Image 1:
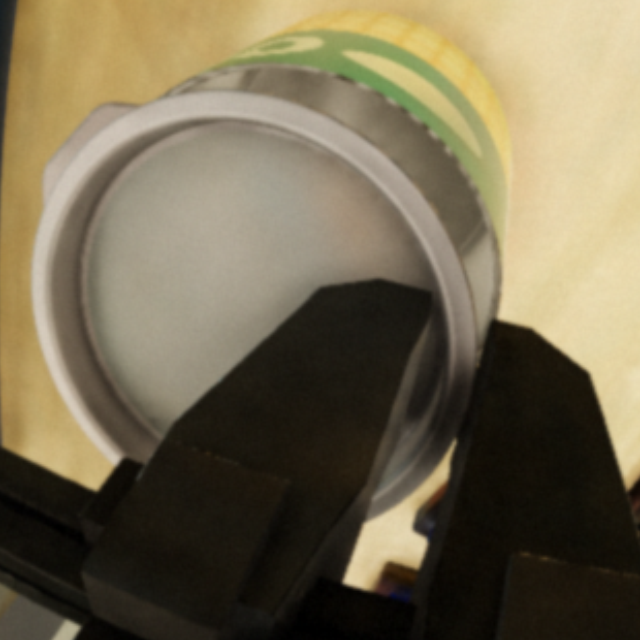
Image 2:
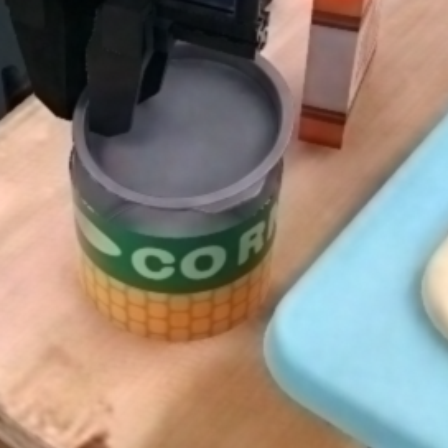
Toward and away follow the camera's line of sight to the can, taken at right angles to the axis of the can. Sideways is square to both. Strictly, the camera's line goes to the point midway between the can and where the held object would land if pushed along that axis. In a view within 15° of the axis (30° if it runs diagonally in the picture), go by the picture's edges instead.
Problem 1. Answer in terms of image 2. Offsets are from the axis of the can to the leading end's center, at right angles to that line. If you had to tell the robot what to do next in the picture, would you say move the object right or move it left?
I'd say move it left.
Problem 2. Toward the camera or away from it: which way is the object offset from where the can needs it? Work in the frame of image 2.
Away
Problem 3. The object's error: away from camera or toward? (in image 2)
Away from the camera.
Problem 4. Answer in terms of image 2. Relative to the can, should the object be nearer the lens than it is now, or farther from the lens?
Nearer
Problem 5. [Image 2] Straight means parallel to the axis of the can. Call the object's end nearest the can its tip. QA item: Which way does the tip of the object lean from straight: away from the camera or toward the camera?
The tip leans 10° away from the camera.
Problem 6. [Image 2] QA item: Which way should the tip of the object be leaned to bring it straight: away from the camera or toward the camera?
The tip should be leaned 10° toward the camera.
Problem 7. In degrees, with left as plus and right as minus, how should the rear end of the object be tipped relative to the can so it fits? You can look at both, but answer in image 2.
-4°
